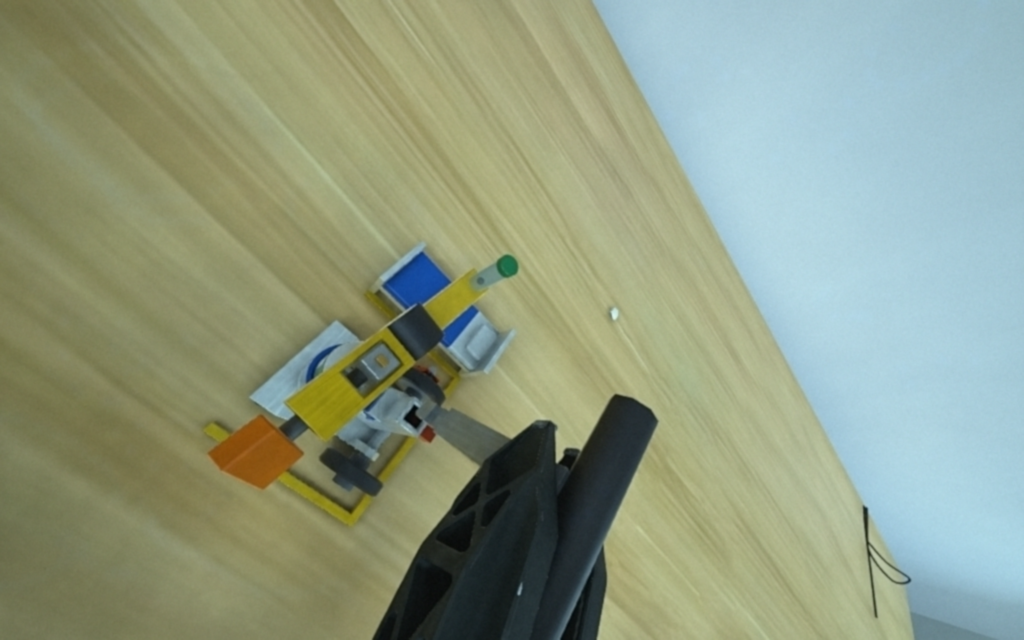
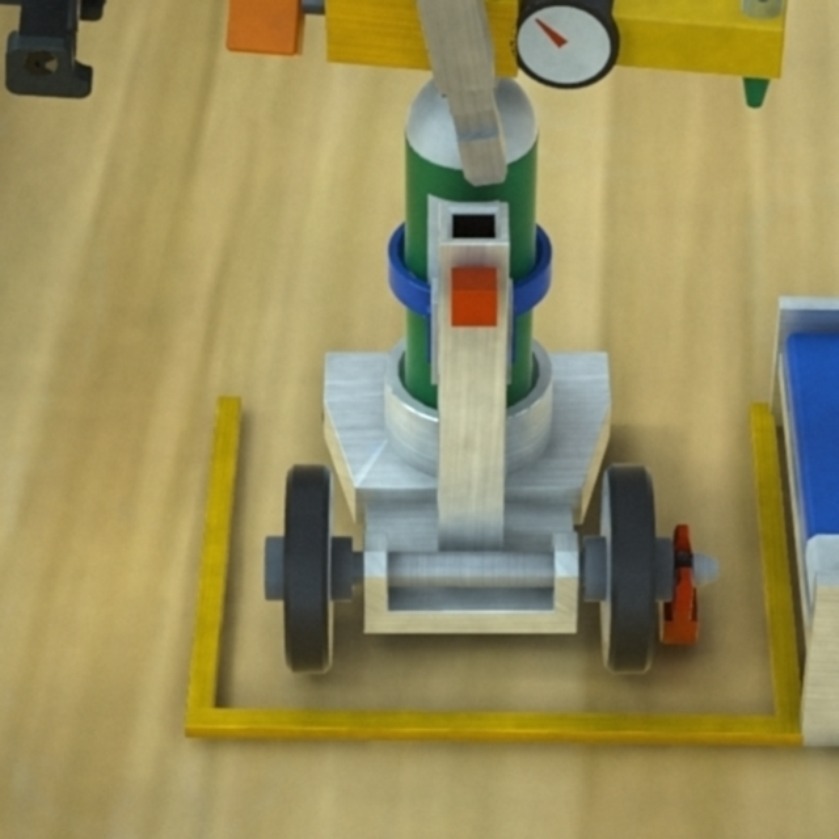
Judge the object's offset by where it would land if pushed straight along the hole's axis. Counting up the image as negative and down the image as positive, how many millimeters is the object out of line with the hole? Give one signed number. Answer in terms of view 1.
-3.6 mm
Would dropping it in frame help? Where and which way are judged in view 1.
Yes
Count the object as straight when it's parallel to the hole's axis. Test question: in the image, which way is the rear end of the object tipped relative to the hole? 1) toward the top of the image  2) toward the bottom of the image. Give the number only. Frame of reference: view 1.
2
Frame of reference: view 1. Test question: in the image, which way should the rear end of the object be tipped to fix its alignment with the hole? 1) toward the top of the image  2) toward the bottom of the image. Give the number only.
1
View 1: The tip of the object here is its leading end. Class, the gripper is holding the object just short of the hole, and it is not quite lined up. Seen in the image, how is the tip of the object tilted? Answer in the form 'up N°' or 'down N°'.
up 13°
